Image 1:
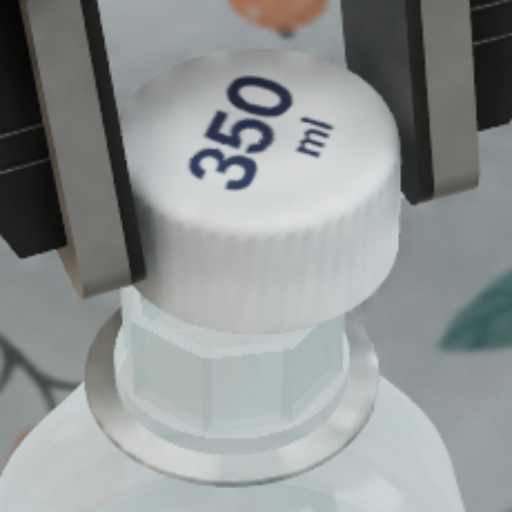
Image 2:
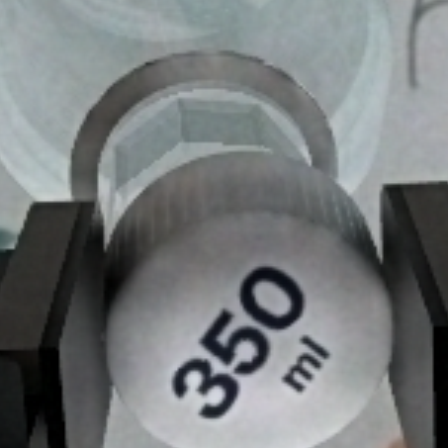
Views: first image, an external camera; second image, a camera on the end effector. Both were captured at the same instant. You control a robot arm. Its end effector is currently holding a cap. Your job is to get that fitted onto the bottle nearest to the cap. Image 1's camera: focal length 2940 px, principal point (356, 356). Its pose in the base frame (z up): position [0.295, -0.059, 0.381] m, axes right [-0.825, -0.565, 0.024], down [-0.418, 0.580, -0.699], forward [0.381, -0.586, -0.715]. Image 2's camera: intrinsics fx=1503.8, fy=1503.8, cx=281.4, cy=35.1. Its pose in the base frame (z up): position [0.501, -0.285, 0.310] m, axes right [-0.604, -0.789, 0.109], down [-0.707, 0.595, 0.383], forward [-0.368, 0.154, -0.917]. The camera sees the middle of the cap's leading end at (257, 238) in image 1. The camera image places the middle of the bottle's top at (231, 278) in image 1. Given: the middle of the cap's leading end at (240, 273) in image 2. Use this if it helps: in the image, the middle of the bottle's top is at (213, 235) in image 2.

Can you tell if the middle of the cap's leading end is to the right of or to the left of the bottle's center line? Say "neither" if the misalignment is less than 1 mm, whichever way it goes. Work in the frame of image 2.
right
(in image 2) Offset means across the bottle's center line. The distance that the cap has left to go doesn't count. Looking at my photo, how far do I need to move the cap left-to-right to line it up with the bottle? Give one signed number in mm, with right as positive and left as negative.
-2 mm
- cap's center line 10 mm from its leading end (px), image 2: (248, 322)
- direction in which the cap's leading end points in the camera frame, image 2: [-0.11, -0.35, 0.93]
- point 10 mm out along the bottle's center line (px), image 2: (219, 283)
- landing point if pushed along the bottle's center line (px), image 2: (235, 243)
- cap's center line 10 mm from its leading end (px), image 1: (256, 165)
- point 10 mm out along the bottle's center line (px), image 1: (230, 209)
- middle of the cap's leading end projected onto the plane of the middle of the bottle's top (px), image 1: (257, 281)
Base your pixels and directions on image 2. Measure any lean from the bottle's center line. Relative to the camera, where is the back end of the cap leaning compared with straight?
Toward the camera
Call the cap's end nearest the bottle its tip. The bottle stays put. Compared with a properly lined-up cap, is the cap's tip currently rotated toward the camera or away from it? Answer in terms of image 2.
The tip is rotated 2° away from the camera.
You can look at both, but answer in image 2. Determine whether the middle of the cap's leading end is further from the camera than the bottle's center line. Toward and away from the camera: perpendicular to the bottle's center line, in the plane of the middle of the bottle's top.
yes
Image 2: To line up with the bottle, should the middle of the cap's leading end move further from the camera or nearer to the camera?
nearer
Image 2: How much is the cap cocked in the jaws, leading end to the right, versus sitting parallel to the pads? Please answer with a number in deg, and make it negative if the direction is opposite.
-4
